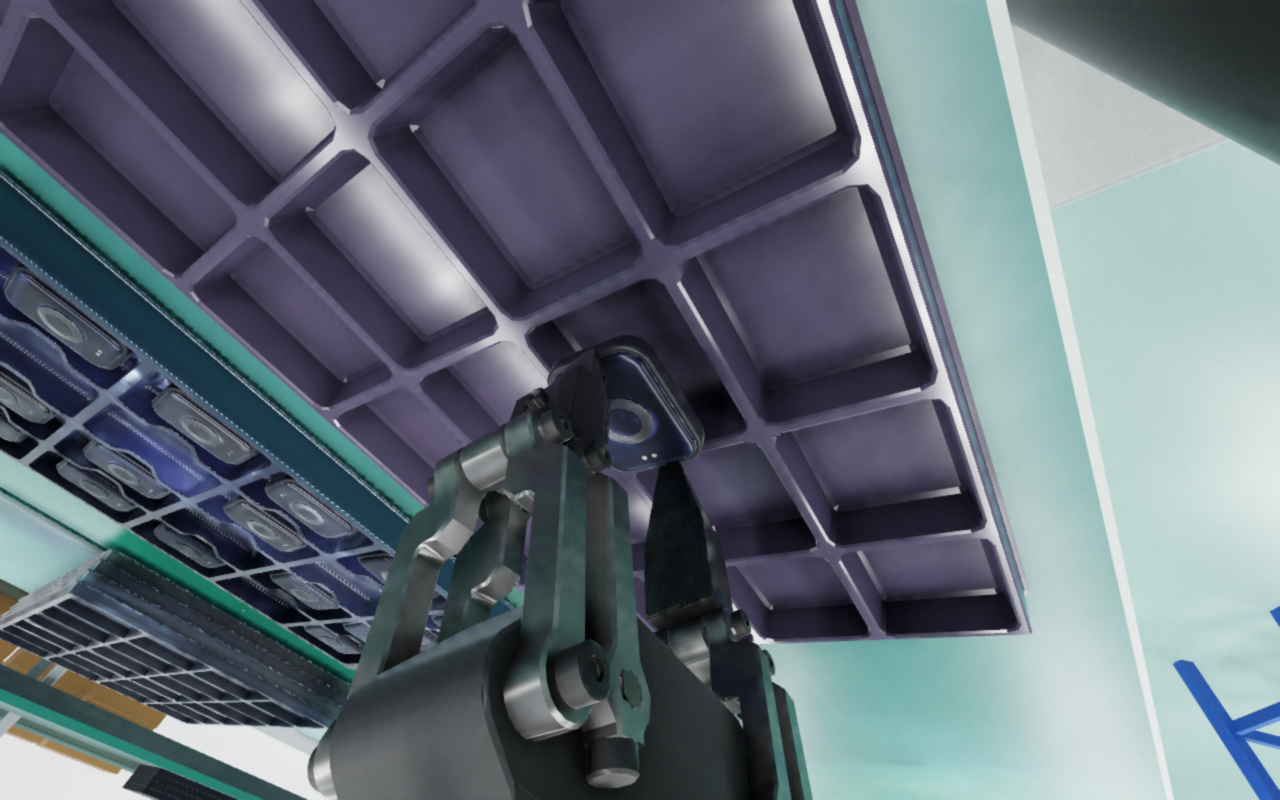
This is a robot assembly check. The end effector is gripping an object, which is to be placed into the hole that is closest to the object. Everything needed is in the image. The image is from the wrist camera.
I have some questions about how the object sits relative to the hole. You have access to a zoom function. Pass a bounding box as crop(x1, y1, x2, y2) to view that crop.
crop(460, 160, 820, 520)
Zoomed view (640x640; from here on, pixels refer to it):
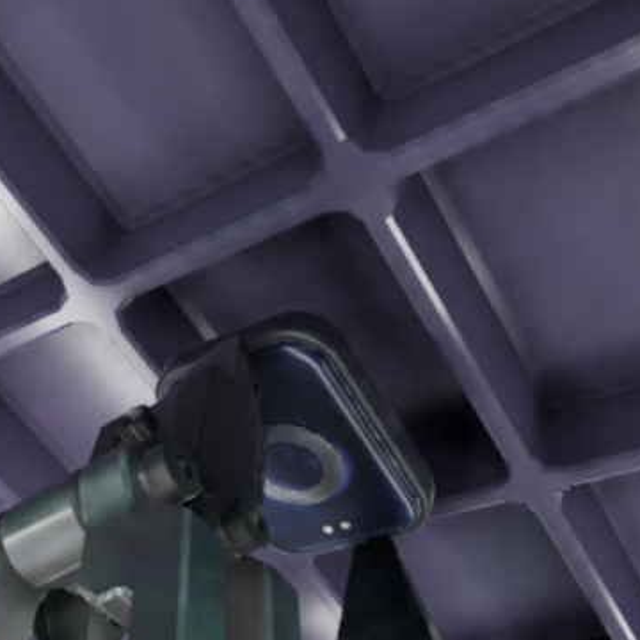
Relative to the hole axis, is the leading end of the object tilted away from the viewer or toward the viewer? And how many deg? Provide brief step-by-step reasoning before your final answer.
Leading end at [302, 429]
10 mm back along its center line: [291, 464]
If it were straight, that would be at [289, 465]
The difference has a component of 0.9 px toward the viewer
At about 3.74 px/mm, that's 0.9 / 3.74 = 0.2 mm
Its tail end leans asin(0.2 / 10) = 1° that way, so its leading end points away from the viewer
Final answer: 1° away
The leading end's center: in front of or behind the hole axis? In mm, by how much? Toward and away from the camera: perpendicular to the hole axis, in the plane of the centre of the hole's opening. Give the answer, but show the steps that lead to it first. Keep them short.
Leading end at [302, 429], hole at [314, 397]
Gap along the axis ≈ 7.1 mm
Pushed straight in, it lands at [311, 406]
Its miss has a component of 9.9 px away from the viewer
Scale that way ≈ 3.75 px/mm
Offset = 9.9 / 3.75 = 2.6 mm
Final answer: 2.6 mm behind
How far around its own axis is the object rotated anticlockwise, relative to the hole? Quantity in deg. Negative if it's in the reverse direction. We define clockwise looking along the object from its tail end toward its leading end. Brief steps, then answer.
Across its leading end, its midline runs from [222, 454] to [391, 402]
Matched to the hole, that would run from [223, 456] to [390, 400]
So it's rolled about 1° clockwise
Final answer: -1
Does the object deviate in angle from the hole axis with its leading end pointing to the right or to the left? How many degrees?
1° left
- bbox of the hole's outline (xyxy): [104, 199, 519, 540]
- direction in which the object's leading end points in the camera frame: [0.20, -0.64, 0.74]
